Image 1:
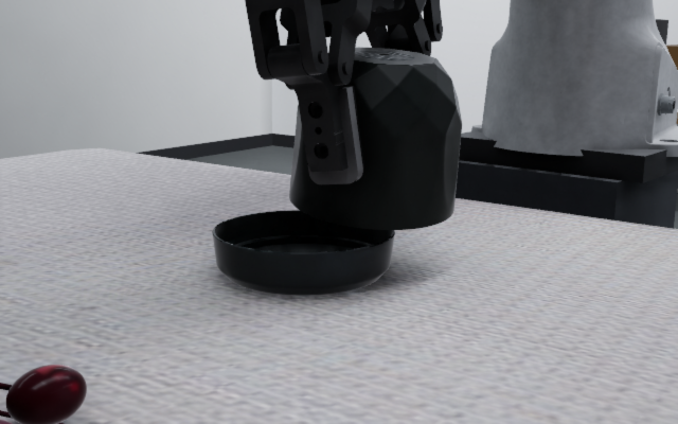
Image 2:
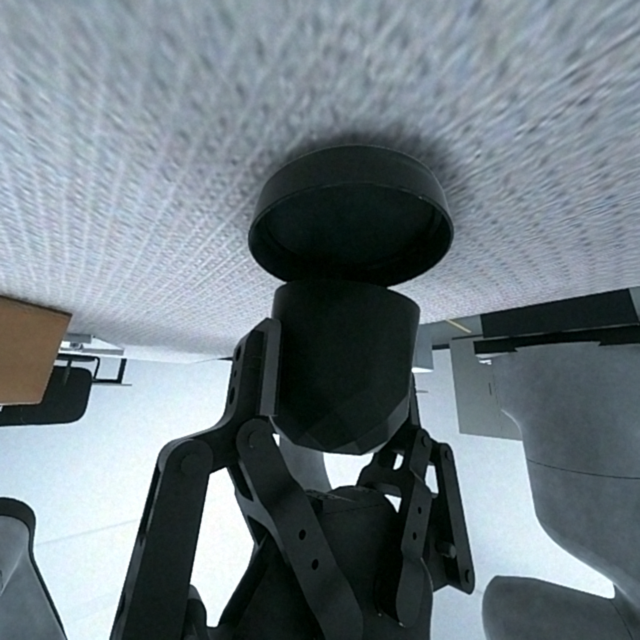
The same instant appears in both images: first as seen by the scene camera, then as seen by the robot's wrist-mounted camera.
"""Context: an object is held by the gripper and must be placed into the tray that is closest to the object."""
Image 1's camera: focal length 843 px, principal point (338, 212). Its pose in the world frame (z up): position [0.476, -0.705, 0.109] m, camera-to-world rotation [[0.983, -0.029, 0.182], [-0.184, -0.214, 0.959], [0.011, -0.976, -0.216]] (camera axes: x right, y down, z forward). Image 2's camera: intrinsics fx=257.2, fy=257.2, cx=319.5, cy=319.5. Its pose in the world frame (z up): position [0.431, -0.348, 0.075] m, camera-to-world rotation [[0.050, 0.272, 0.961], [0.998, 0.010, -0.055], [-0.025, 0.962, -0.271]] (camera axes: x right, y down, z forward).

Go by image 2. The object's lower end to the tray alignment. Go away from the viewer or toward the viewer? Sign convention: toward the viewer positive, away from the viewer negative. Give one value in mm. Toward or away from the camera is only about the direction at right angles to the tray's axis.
30.8
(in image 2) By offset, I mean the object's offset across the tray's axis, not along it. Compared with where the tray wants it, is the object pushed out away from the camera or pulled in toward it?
Pushed out
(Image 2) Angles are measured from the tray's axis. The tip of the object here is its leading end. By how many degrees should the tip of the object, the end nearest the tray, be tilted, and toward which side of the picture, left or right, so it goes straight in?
7° to the left
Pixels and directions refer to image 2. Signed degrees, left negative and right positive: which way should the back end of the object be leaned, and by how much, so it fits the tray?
+7°
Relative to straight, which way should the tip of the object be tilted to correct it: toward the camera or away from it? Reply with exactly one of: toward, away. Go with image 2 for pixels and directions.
away
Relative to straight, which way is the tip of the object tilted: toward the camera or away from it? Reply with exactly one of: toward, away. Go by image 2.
toward
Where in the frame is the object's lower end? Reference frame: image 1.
(371, 200)
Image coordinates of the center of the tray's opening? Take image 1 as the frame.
(304, 229)
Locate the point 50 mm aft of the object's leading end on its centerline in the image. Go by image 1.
(381, 91)
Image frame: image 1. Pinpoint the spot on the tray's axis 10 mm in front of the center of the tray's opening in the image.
(304, 207)
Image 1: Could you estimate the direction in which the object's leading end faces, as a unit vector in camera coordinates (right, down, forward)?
[-0.07, 0.94, 0.33]
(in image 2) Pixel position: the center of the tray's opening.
(346, 256)
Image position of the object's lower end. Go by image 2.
(344, 307)
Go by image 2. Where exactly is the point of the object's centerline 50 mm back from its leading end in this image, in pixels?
(331, 406)
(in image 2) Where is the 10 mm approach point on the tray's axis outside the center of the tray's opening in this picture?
(346, 278)
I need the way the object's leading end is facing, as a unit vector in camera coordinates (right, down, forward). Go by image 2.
[0.15, -0.96, 0.23]
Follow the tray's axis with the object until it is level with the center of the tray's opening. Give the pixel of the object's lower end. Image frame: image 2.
(344, 285)
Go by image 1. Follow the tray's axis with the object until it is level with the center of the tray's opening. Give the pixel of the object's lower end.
(371, 227)
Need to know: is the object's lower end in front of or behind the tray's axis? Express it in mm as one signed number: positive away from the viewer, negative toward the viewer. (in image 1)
6.2
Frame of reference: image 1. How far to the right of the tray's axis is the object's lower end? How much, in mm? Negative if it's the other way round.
30.2
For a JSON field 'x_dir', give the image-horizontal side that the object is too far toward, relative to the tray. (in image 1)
right
